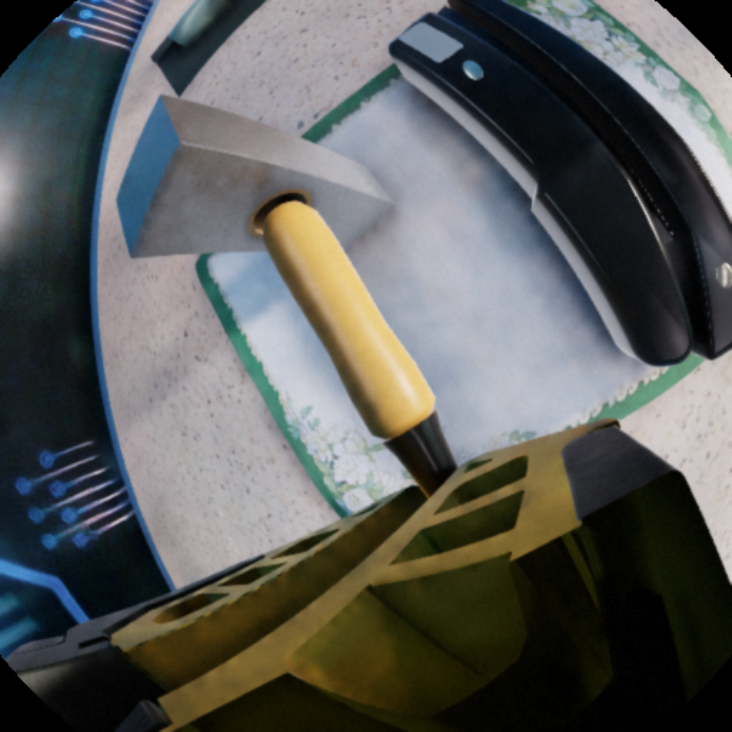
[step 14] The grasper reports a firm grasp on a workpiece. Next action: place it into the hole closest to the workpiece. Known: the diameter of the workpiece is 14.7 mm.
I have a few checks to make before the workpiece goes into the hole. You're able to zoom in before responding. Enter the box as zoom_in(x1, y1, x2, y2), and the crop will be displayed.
zoom_in(160, 40, 460, 340)
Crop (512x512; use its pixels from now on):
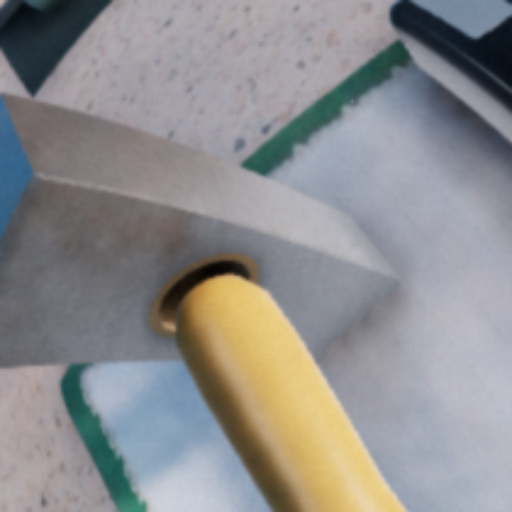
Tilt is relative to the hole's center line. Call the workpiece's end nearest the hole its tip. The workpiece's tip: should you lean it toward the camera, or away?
toward
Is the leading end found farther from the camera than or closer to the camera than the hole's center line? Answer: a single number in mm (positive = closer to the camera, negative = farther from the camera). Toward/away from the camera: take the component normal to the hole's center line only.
7
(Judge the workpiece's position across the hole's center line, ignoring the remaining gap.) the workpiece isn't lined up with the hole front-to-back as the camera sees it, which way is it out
forward, toward the camera
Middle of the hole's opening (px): [205, 297]
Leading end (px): [209, 299]
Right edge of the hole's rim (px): [249, 271]
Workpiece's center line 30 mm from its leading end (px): [315, 475]
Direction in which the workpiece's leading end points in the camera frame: [-0.51, -0.85, 0.11]
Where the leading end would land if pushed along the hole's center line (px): [194, 274]
